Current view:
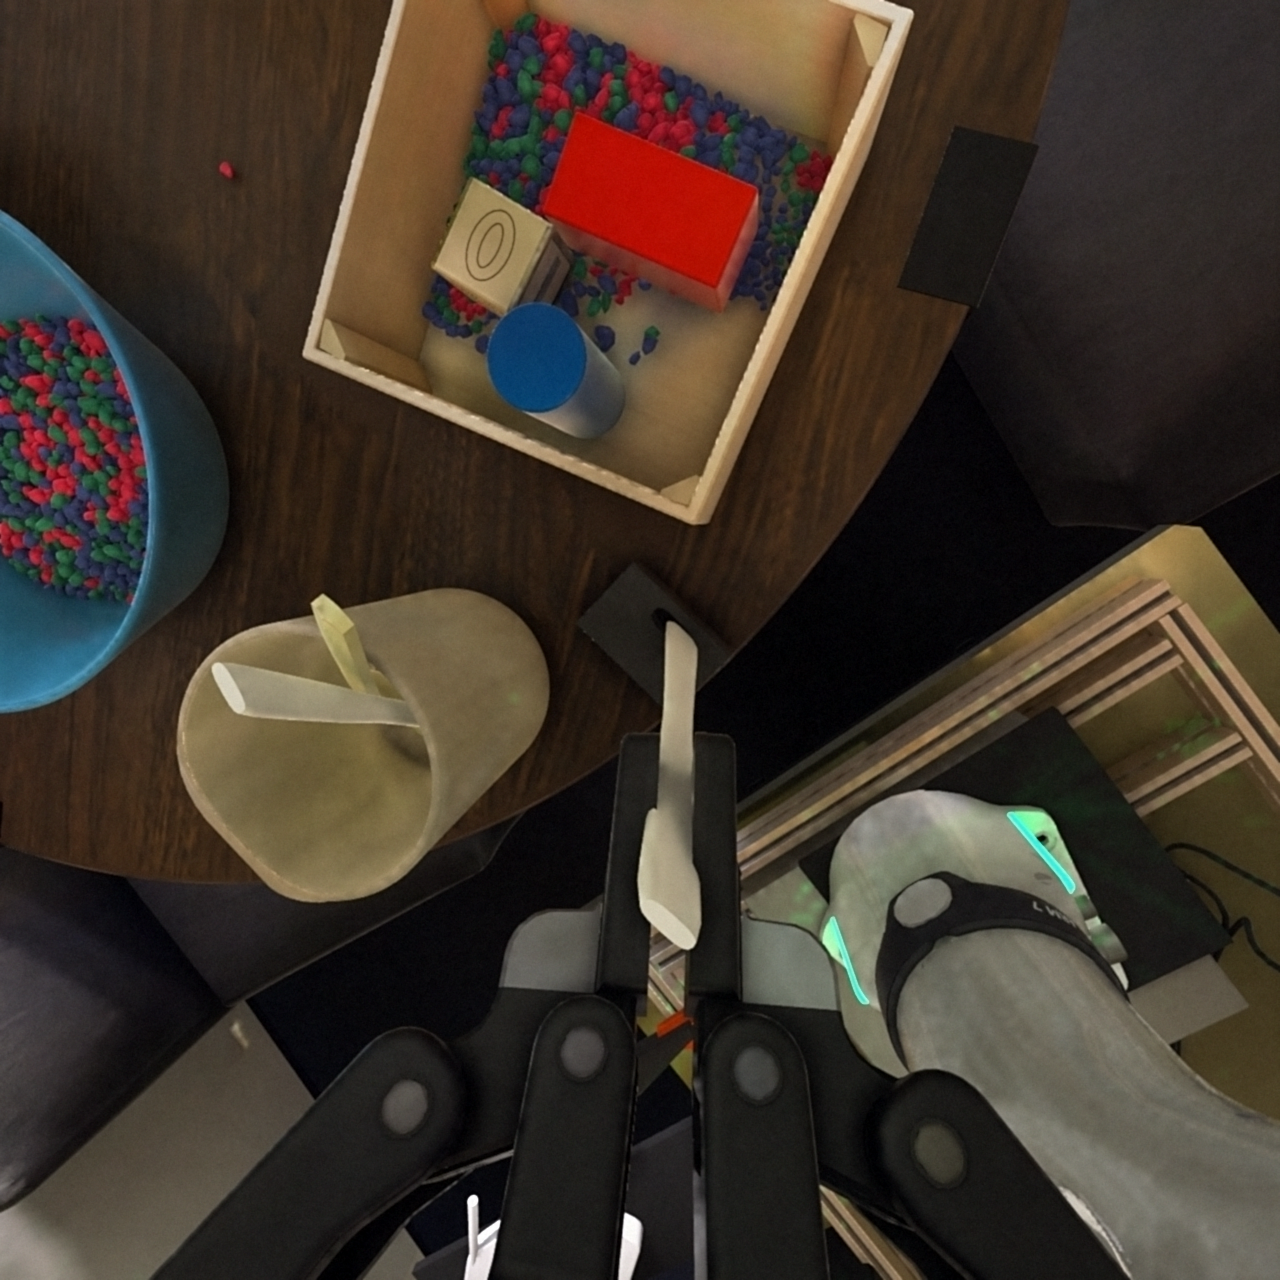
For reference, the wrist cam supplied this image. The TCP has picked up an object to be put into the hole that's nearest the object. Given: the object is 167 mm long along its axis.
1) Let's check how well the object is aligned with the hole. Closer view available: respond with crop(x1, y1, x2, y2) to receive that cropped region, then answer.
crop(630, 590, 740, 700)
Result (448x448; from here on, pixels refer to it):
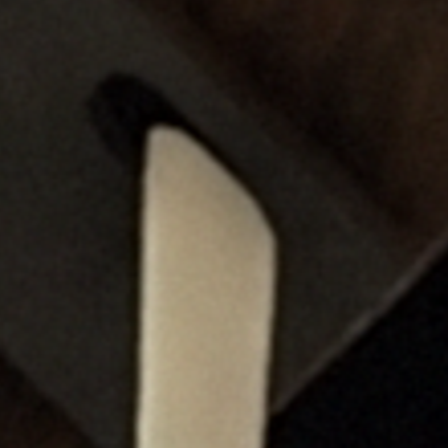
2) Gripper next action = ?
Tilt the object's rear end 5.3 degrees to the left, pivoting on its leading end. Move the object 4 mm to the left. Then push it straight in.
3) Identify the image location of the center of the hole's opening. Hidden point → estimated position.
(171, 160)
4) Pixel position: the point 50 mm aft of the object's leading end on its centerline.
(206, 318)
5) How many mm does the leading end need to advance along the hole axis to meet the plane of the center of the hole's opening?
Can't tell exactly when looking along the axis: about 0 to 20 mm. A side view would settle it.
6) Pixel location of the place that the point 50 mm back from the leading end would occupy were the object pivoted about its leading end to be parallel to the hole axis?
(141, 298)
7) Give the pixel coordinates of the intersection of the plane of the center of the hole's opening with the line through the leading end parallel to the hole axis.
(214, 175)
